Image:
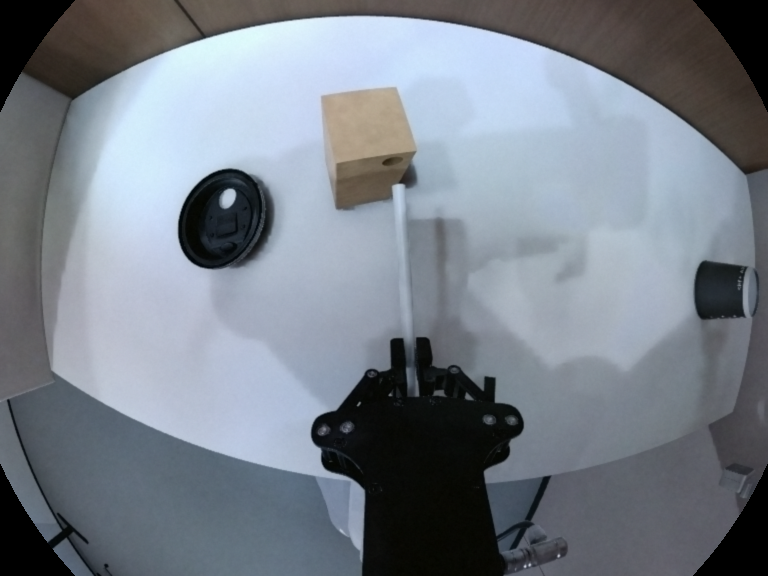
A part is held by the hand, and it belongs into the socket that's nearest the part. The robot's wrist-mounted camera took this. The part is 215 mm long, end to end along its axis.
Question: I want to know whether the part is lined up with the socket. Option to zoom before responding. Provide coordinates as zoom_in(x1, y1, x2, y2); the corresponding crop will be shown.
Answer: zoom_in(350, 140, 450, 240)
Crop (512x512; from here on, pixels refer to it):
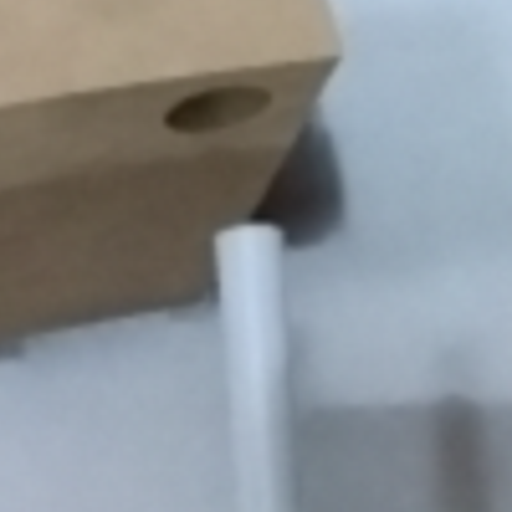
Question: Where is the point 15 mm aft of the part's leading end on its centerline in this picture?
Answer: [257, 362]
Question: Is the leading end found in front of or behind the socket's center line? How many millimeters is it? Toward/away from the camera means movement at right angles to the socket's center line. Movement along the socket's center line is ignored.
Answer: behind, 6 mm
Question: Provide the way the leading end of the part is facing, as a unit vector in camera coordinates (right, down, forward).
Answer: [-0.06, -0.99, -0.10]
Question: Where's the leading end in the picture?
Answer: [249, 234]
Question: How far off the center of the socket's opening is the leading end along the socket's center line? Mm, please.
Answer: 13 mm
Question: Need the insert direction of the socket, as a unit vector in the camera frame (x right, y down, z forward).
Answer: [-0.23, -0.97, -0.02]
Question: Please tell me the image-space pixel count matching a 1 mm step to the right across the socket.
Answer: 9.0
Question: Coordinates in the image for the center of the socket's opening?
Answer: [217, 109]
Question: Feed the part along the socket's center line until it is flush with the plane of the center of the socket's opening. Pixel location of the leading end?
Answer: [220, 130]
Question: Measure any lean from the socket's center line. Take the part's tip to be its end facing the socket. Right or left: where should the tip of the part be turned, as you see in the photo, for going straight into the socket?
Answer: left
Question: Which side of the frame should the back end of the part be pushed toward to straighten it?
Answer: Right
